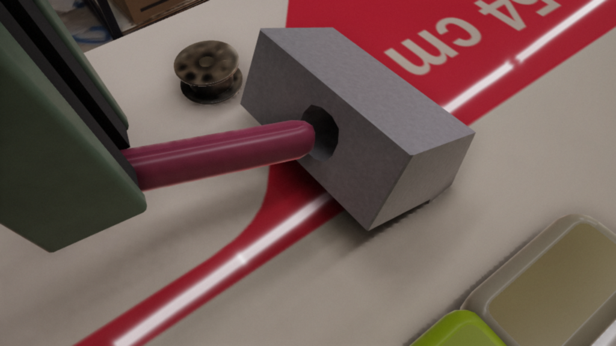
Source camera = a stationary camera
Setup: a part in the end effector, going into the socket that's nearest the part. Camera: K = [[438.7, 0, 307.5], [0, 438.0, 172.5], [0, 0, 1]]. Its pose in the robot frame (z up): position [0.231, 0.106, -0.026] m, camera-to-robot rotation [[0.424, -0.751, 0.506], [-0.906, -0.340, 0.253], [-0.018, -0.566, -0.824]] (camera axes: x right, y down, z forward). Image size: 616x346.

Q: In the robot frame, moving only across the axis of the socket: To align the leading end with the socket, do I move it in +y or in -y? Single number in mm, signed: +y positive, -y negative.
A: 0.4
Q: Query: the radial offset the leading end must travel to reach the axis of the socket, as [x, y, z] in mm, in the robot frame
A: [0.2, 0.4, 0.0]
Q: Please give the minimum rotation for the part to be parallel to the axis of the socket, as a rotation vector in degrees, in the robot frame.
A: [11, 8, 13]
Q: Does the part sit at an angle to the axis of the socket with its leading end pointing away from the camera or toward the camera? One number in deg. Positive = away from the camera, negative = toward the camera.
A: -19
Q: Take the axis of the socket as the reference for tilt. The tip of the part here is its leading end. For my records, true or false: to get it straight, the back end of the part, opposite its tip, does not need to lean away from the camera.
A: True
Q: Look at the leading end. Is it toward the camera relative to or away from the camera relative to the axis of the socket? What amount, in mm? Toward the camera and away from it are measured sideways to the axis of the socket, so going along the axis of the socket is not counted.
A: 0.3 mm toward
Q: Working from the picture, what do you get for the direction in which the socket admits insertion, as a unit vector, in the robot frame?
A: [0.81, -0.40, -0.43]
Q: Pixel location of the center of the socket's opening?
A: [317, 133]
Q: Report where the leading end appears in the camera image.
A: [313, 135]
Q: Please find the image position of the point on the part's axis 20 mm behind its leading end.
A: [247, 148]
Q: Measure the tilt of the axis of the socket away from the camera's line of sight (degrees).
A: 46
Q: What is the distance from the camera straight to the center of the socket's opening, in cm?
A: 12.8 cm
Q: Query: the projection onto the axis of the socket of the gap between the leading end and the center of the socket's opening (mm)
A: 2.0
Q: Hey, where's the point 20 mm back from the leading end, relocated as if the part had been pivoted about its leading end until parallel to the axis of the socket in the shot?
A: [259, 149]
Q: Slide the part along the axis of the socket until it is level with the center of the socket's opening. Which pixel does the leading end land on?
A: [318, 134]
